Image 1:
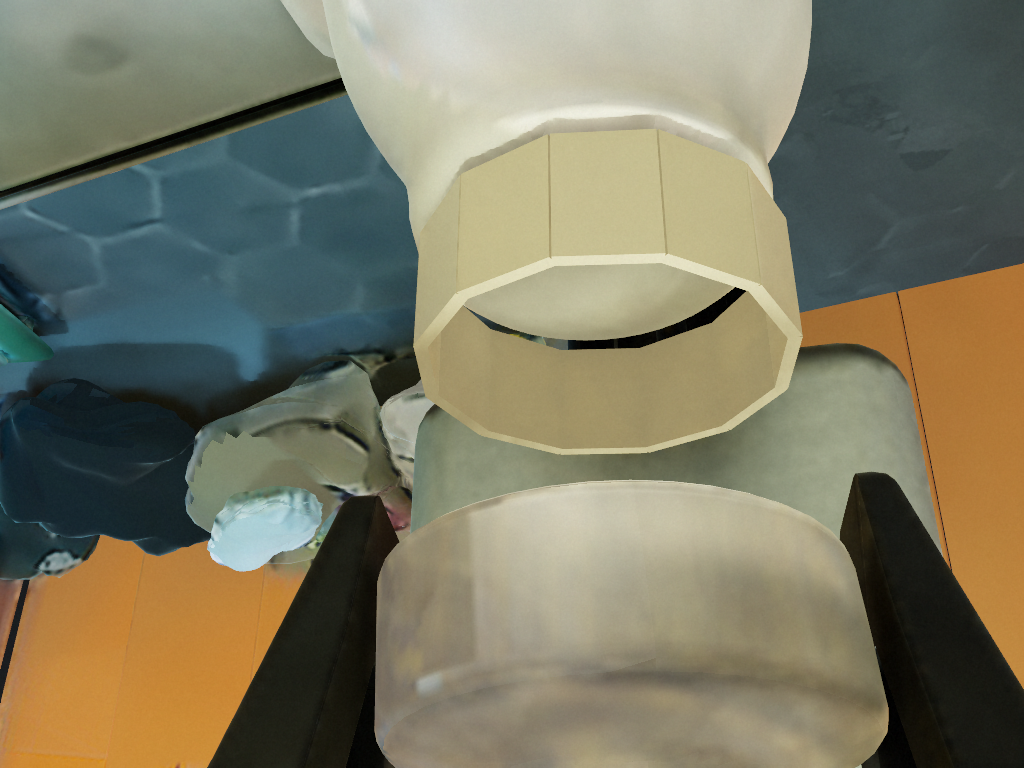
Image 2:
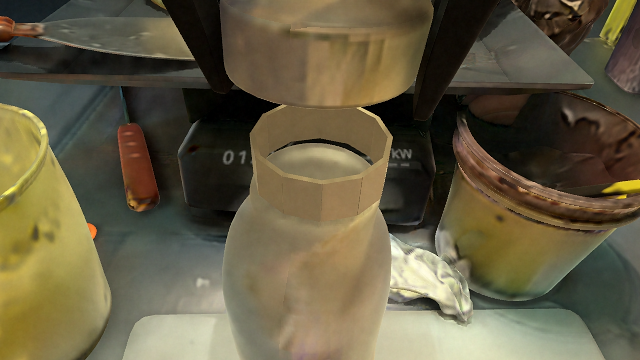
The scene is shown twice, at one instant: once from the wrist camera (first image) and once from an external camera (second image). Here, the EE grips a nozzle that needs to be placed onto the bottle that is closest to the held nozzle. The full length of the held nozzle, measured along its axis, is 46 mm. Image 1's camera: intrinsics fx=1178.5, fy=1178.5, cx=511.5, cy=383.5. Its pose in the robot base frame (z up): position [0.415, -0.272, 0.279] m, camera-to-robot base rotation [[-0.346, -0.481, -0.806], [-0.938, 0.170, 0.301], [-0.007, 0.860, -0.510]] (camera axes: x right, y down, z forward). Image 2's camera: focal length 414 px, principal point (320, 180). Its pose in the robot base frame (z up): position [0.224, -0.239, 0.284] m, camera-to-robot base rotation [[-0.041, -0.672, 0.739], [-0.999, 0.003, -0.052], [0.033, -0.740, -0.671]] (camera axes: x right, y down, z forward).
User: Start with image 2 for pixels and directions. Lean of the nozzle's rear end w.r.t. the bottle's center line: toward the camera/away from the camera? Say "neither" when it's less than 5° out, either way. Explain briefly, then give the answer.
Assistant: If it were straight, the nozzle would be seen about 63° from end-on
It's seen about 64° from end-on
Its rear end leans 64 - 63 = 1° away from the camera, so its leading end points toward the camera
=> neither
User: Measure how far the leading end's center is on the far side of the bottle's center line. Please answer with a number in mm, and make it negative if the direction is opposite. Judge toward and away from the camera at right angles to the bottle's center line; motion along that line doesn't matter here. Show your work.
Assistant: Image 2: leading end at (321, 67), bottle at (321, 135)
Image 1: leading end at (612, 577), bottle at (606, 367)
Let g be the gap along the axis, d the offset away from image 2's camera, and s the offset to the right in image 2
s ≈ -0.8 mm
In image 2 it looks 15.8 mm out along the axis: 0.81 g + 0.59 d = 15.8
In image 1 it looks 19.7 mm out along the axis: 0.85 g - 0.51 d - 0.1 s = 19.7
Solving: g = 21.5 mm, d = -2.7 mm
=> -2.7
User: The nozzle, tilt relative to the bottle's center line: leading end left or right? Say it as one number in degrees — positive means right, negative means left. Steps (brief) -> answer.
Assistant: Leading end at (321, 67)
10 mm back along its center line: (322, 25)
If it were straight, that would be at (323, 25)
The difference has a component of 0.4 px left
At about 4.57 px/mm, that's 0.4 / 4.57 = 0.1 mm
Its rear end leans asin(0.1 / 10) = 1° that way, so its leading end points right
=> 1
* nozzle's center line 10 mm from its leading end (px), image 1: (614, 681)
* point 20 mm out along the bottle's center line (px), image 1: (613, 551)
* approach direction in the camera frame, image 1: [0.01, -0.86, 0.51]
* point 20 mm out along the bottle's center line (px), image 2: (324, 68)
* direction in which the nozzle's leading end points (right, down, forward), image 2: [-0.02, 0.75, 0.66]
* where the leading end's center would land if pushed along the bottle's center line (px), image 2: (318, 141)
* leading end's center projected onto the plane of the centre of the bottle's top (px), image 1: (604, 381)
